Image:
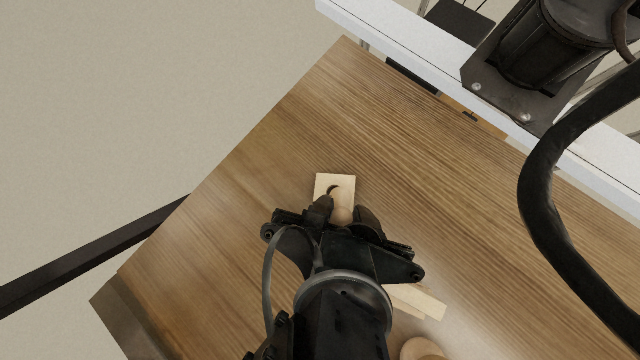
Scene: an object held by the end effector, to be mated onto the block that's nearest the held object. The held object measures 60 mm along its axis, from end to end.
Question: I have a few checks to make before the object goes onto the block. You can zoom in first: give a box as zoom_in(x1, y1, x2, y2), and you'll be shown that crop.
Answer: zoom_in(280, 140, 400, 260)
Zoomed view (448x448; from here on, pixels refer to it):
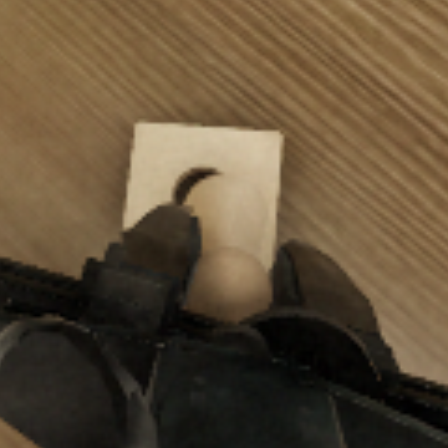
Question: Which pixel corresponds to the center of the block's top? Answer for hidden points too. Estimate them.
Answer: [201, 196]
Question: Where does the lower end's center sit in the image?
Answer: [225, 214]
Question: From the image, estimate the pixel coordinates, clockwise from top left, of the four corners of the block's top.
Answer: [134, 120], [283, 132], [272, 278], [118, 262]
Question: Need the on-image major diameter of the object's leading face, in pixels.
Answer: 86 px
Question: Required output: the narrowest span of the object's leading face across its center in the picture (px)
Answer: 80 px
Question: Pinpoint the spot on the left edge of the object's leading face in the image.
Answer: [182, 214]
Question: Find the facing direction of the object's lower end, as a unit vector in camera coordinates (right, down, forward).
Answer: [0.09, -0.27, 0.96]
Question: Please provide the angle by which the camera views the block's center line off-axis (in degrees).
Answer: 8°
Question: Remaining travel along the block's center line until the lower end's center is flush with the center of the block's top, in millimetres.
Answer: Hard to tell when looking along the axis: roughly 5 to 30 mm. A look from the side would settle it.
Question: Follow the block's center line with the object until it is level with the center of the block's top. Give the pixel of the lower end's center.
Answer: [225, 218]
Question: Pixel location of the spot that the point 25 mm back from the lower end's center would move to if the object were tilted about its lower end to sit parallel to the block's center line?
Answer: [224, 202]
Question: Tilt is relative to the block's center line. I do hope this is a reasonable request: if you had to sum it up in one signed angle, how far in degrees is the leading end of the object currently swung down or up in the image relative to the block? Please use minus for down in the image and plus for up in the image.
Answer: +27°
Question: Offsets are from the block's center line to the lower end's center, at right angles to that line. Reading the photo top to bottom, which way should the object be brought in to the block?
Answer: Toward the top
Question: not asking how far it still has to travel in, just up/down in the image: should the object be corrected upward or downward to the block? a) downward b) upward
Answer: b
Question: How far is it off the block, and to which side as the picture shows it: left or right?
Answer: 7.1 mm to the right
